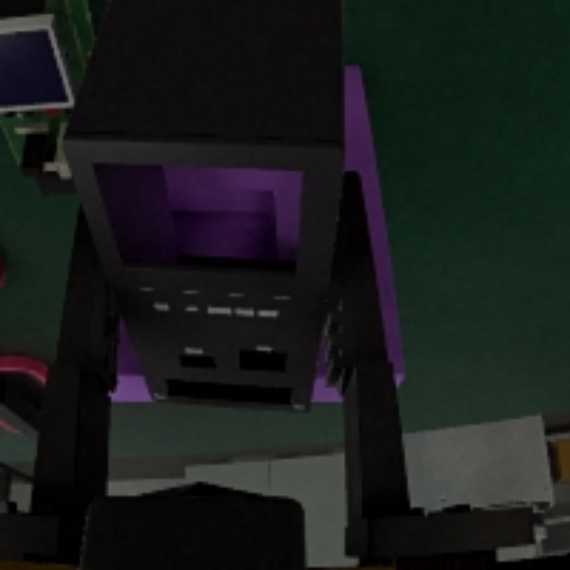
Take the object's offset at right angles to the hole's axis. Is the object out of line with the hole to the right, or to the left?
right
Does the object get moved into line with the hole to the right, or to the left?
left
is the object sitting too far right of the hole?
yes
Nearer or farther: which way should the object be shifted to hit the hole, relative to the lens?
Farther
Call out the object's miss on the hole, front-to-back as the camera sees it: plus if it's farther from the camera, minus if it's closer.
-25.1 mm
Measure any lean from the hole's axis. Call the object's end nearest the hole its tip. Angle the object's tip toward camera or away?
away
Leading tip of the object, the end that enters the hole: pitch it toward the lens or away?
Away
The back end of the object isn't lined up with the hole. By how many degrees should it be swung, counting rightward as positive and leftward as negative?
+6°
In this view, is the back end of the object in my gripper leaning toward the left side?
Yes
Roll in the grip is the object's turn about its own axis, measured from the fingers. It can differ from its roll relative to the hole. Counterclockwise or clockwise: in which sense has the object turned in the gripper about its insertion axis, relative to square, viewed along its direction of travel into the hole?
Clockwise
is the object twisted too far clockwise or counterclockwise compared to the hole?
clockwise
